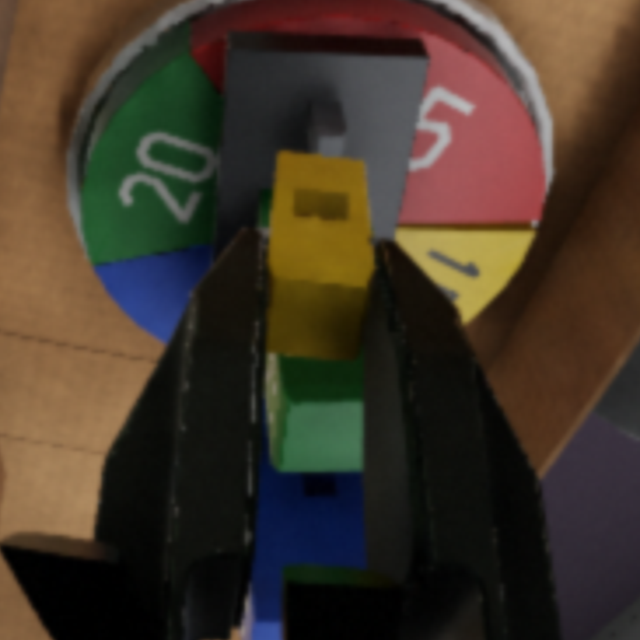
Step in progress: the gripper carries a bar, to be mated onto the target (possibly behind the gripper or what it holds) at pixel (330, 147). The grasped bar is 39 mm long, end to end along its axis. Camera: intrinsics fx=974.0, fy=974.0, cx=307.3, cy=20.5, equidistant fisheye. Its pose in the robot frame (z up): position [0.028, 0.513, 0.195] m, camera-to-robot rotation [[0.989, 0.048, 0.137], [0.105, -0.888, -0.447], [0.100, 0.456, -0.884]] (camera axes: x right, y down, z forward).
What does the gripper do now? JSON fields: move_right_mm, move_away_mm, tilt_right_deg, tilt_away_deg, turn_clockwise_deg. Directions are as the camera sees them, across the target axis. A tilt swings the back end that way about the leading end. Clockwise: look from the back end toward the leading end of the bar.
{"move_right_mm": 4.0, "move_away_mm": 8.6, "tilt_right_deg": 4, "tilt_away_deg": 13, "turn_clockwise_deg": -2}
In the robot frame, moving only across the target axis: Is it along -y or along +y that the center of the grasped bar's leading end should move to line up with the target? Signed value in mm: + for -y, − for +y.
+7
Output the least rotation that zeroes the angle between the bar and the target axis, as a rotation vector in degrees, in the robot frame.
[11, 8, 0]
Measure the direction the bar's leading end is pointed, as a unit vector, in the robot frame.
[0.13, -0.19, -0.97]
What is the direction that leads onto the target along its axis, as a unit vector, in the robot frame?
[0.00, 0.00, -1.00]
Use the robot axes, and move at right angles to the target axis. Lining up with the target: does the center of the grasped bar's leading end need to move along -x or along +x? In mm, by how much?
+x, 6 mm
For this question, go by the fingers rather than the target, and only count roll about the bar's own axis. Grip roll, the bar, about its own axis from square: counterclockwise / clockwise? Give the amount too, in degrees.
clockwise, 1.2 degrees
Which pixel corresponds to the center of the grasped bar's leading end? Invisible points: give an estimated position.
(315, 193)
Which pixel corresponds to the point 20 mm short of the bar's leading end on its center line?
(315, 251)
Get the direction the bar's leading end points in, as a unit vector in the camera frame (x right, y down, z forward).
[0.01, -0.26, 0.96]
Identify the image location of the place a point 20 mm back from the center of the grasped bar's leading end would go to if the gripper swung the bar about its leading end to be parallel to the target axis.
(330, 273)
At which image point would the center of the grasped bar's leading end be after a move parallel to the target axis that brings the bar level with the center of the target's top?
(302, 114)
